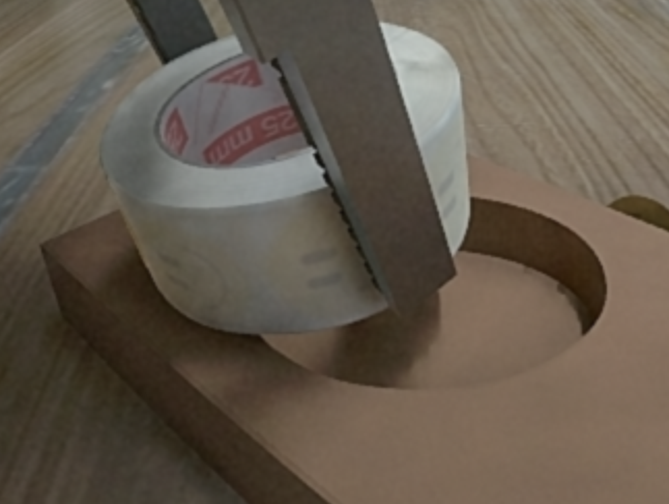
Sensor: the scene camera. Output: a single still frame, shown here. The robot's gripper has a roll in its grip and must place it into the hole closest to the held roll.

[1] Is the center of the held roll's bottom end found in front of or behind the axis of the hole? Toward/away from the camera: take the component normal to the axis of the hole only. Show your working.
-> Bottom at x=305, y=220, hole at x=424, y=274
Gap along the axis ≈ 7.8 mm
Pushed straight in, it lands at x=309, y=253
Its miss has a component of 30.6 px away from the viewer
Scale that way ≈ 2.53 px/mm
Offset = 30.6 / 2.53 = 12.1 mm
Answer: behind
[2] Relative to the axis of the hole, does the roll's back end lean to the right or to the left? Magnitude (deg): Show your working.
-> Bottom at x=305, y=220
30 mm back along its center line: x=272, y=94
If it were straight, that would be at x=289, y=80
The difference has a component of 15.8 px to the left
At about 5.4 px/mm, that's 15.8 / 5.4 = 2.9 mm
Its back end leans asin(2.9 / 30) = 6° that way, so its bottom points to the right
Answer: left, 6 deg
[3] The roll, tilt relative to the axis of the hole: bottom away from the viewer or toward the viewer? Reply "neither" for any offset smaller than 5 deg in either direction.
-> away
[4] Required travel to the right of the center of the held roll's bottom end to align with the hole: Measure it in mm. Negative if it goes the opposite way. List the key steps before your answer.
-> Bottom at x=305, y=220, hole at x=424, y=274
Gap along the axis ≈ 7.8 mm
Pushed straight in, it lands at x=309, y=253
Its miss has a component of 113.0 px to the left
Scale that way ≈ 4.96 px/mm
Offset = 113.0 / 4.96 = 22.8 mm
Answer: 22.8
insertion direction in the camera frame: [0.05, 0.81, 0.58]
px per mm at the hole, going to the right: 5.1
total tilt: 12 deg
